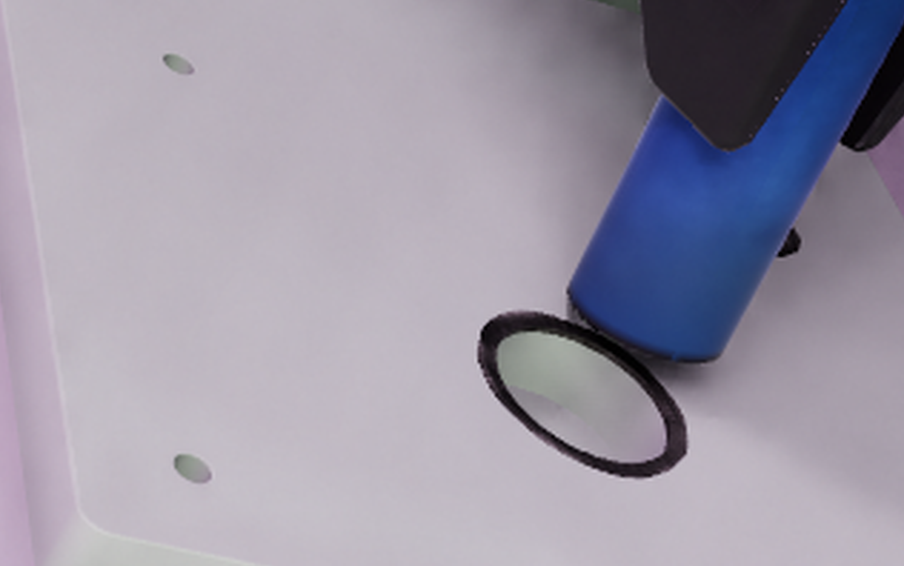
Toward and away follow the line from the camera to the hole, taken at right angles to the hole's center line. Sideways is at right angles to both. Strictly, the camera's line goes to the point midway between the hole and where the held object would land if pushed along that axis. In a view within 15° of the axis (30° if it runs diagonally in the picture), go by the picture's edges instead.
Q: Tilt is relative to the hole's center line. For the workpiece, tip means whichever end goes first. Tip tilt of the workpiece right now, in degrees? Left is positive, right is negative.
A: -9°
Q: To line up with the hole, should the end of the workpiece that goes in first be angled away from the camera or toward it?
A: away
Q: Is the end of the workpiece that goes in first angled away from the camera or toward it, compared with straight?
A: toward
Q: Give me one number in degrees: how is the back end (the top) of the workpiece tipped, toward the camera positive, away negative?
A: -6°
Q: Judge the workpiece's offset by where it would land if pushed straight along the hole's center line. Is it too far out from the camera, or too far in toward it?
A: Too far out from the camera, 13.1 mm.
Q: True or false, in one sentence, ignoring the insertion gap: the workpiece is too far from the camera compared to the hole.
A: True, it is too far from the camera.
